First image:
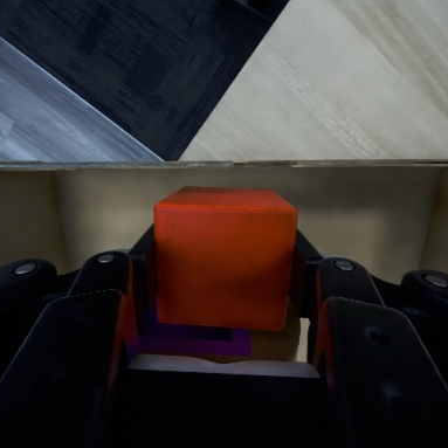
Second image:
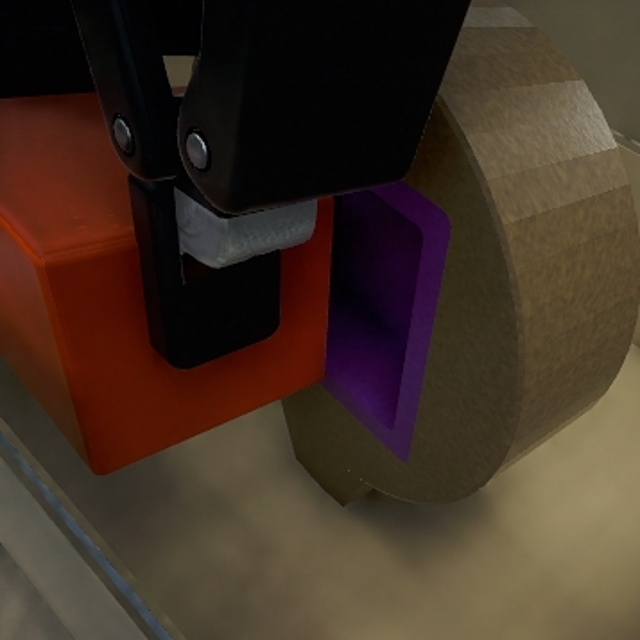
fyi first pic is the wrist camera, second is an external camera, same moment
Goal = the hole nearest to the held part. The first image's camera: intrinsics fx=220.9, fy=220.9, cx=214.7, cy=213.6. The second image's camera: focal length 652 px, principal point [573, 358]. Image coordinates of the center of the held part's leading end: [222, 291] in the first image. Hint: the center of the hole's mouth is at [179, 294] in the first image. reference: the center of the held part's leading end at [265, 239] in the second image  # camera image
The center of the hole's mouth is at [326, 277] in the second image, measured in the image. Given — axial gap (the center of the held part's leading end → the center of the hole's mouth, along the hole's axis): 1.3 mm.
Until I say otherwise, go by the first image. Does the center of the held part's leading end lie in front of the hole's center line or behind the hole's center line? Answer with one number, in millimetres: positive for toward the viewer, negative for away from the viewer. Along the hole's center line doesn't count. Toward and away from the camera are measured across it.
0
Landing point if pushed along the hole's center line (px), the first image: [222, 293]
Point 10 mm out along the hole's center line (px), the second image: [286, 290]
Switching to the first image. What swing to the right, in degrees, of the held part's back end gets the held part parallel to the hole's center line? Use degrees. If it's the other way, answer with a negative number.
0
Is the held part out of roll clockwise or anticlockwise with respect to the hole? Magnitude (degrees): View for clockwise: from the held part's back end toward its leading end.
Clockwise, 1°
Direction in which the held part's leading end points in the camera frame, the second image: [0.61, -0.37, 0.70]
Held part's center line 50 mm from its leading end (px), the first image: [225, 195]
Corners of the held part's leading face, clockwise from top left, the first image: [183, 265], [264, 269], [284, 333], [156, 324]
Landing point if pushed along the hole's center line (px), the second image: [270, 237]
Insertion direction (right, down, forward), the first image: [-0.03, 0.97, 0.25]
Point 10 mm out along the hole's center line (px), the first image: [178, 276]
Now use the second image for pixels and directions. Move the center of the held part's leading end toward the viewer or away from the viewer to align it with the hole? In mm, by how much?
Toward, 18 mm
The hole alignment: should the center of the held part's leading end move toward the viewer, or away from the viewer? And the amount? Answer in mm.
Toward, 18 mm
